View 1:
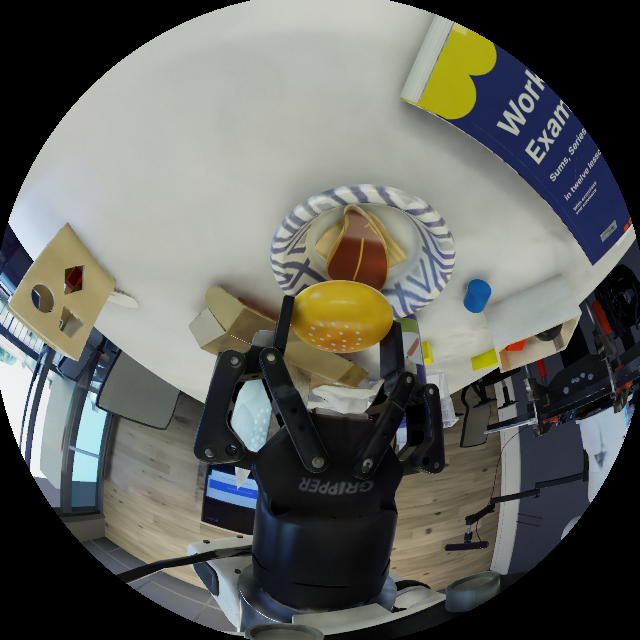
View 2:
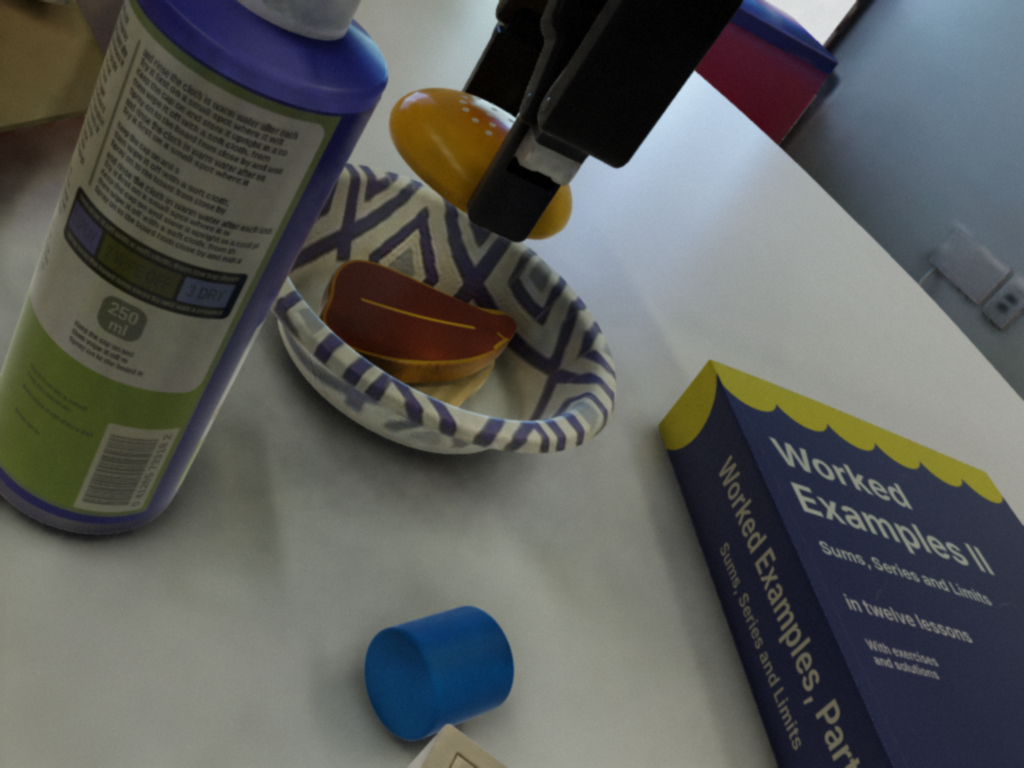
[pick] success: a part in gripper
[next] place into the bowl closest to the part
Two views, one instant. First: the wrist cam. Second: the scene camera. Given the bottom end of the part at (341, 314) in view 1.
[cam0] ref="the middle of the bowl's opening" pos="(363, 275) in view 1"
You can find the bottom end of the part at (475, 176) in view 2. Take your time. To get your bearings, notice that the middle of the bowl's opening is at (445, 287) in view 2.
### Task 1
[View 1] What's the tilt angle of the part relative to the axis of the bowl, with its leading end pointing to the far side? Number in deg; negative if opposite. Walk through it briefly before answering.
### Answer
Leading end at (341, 314)
20 mm back along its center line: (340, 339)
If it were straight, that would be at (340, 339)
The difference has a component of 0.6 px to the near side
At about 0.71 px/mm, that's 0.6 / 0.71 = 0.8 mm
Its tail end leans asin(0.8 / 20) = 2° that way, so its leading end points to the far side
Answer: 2

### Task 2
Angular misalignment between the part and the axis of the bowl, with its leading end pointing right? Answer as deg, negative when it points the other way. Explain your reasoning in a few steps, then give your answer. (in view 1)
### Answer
Leading end at (341, 314)
20 mm back along its center line: (340, 339)
If it were straight, that would be at (340, 339)
The difference has a component of 0.3 px right
At about 1.53 px/mm, that's 0.3 / 1.53 = 0.2 mm
Its tail end leans asin(0.2 / 20) = 1° that way, so its leading end points left
Answer: -1
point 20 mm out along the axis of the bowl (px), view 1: (364, 295)
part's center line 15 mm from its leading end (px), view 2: (497, 141)
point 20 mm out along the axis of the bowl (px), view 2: (471, 244)
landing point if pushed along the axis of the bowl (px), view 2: (427, 256)
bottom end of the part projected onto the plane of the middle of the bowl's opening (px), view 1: (342, 275)

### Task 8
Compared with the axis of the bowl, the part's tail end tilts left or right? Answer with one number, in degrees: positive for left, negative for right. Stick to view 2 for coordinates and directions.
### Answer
-2
